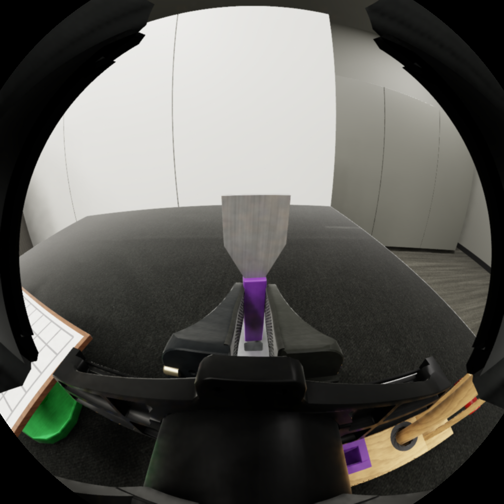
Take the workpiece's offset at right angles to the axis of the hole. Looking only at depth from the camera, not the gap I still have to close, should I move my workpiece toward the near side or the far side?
Toward the near side.

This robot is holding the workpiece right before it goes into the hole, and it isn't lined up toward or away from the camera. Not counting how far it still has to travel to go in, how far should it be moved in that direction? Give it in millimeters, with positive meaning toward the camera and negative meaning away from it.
+7.6 mm

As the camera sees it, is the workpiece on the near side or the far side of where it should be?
the far side

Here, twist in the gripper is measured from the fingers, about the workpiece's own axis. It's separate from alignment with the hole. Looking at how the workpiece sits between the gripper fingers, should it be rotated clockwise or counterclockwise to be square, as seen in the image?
Clockwise

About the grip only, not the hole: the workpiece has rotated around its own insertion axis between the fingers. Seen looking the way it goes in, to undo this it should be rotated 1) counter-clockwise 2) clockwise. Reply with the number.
2

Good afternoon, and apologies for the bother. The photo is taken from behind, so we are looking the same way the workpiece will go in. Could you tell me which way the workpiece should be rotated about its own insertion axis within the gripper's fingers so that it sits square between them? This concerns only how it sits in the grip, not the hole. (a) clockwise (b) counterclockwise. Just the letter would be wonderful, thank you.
a

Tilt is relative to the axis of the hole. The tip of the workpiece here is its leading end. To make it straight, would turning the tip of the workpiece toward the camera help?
Yes

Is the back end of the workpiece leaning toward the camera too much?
Yes

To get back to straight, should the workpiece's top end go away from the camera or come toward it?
Away
